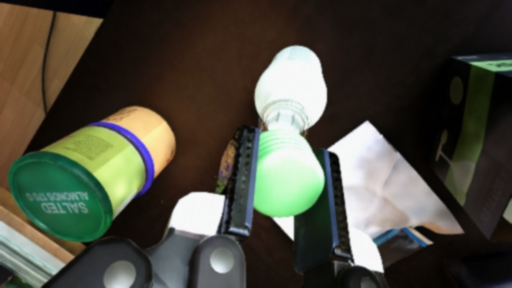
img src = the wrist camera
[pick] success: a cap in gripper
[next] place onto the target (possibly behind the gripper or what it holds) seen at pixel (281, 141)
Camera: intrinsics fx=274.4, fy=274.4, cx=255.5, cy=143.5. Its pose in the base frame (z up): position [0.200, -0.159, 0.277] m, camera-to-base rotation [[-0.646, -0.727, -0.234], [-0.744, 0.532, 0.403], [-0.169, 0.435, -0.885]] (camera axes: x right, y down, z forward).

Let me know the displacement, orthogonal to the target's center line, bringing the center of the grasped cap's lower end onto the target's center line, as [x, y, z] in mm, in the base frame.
[-3.6, 3.8, 0.0]
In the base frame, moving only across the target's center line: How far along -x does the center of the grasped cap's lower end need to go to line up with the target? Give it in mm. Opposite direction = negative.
3.6
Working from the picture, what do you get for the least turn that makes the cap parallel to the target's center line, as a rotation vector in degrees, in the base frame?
[-11, 10, 0]
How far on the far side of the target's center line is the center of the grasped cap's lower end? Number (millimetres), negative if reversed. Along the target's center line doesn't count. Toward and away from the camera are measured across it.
-5.2
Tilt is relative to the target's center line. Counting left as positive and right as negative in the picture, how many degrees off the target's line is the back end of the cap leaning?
-14.8°
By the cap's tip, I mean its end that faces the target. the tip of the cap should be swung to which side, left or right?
right
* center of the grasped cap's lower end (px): (276, 159)
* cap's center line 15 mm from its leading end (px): (284, 183)
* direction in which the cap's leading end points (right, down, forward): [-0.09, -0.45, 0.89]
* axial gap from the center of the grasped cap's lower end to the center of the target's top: 26.7 mm
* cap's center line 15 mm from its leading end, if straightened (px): (271, 182)
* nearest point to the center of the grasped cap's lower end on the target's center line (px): (274, 171)
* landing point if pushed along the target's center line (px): (282, 130)
